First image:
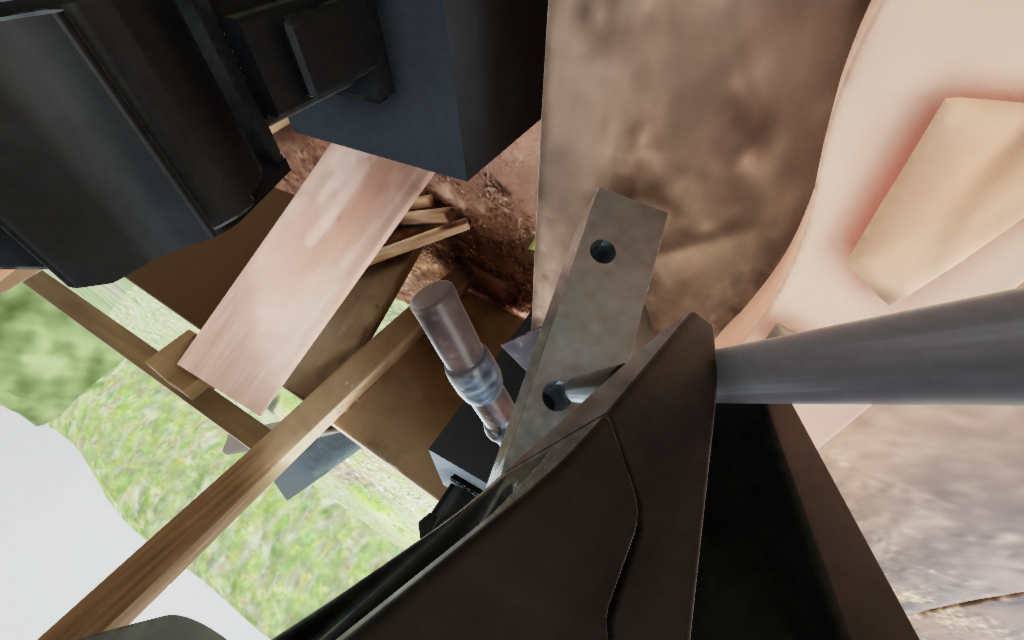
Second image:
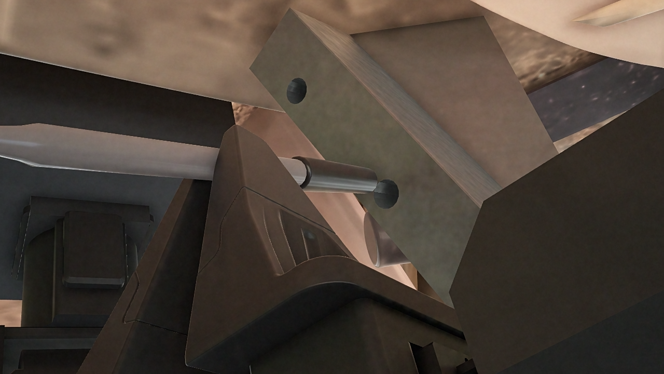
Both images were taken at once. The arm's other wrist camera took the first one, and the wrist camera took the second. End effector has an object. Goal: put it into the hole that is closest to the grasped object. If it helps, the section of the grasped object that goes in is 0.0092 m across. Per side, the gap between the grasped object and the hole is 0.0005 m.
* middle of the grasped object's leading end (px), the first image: (576, 389)
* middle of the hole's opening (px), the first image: (557, 395)
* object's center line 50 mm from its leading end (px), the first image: (644, 383)
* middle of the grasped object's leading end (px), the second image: (368, 181)
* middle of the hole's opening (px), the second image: (386, 194)
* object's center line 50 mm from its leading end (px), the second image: (281, 171)
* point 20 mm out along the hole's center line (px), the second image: (352, 188)
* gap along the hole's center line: 13.1 mm
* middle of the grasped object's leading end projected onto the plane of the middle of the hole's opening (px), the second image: (389, 184)
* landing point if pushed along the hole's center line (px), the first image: (566, 396)

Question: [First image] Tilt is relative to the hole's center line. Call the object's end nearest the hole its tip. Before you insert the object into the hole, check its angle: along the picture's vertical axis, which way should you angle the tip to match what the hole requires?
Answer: Down

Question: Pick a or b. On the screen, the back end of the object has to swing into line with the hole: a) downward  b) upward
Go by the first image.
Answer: b

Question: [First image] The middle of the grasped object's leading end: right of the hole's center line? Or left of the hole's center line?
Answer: right

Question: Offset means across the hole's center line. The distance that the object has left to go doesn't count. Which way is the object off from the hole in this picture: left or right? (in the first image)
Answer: right
